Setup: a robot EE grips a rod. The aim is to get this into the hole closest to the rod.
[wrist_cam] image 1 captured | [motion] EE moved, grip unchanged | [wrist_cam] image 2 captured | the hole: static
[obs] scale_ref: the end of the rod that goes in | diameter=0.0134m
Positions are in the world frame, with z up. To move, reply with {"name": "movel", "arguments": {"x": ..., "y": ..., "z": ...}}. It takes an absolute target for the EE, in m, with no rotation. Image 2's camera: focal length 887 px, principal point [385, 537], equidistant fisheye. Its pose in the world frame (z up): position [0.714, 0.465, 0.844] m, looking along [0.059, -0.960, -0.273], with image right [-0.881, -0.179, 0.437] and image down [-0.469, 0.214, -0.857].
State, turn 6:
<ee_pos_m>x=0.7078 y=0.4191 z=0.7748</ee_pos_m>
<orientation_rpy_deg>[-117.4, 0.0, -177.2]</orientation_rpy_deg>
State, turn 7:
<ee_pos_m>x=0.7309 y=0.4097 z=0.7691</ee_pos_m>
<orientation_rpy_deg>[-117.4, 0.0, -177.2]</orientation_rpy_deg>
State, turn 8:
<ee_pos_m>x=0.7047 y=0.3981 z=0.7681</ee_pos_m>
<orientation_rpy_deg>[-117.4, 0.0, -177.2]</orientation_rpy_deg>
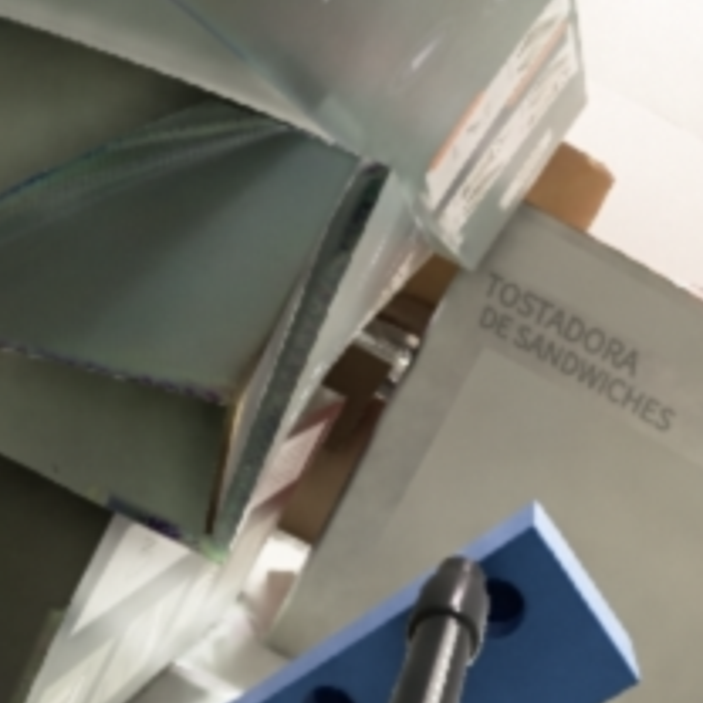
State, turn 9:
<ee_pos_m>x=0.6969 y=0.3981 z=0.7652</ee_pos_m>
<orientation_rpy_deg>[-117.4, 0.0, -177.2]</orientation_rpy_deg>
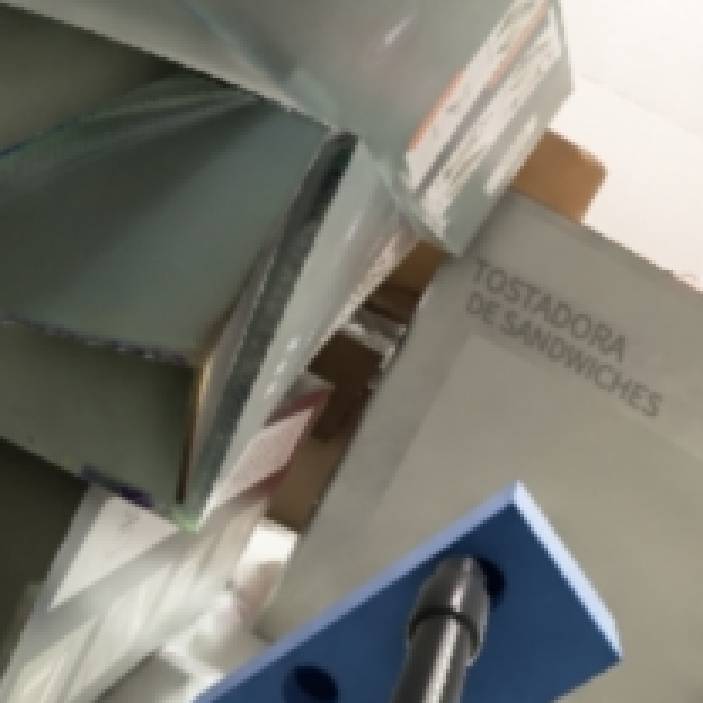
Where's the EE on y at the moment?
0.3981
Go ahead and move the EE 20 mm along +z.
{"name": "movel", "arguments": {"x": 0.6969, "y": 0.3981, "z": 0.7852}}
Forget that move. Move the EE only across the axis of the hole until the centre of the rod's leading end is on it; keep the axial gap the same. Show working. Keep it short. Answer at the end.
Now at x=0.6969 y=0.3981 z=0.7652
Move by x=-0.0046 y=0.0000 z=-0.0010
x: 0.6969 - 0.0046 = 0.6923
y: 0.3981 + 0.0000 = 0.3981
z: 0.7652 - 0.0010 = 0.7642
Answer: {"name": "movel", "arguments": {"x": 0.6923, "y": 0.3981, "z": 0.7642}}
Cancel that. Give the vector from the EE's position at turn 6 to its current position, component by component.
x=-0.0109 y=-0.0210 z=-0.0096
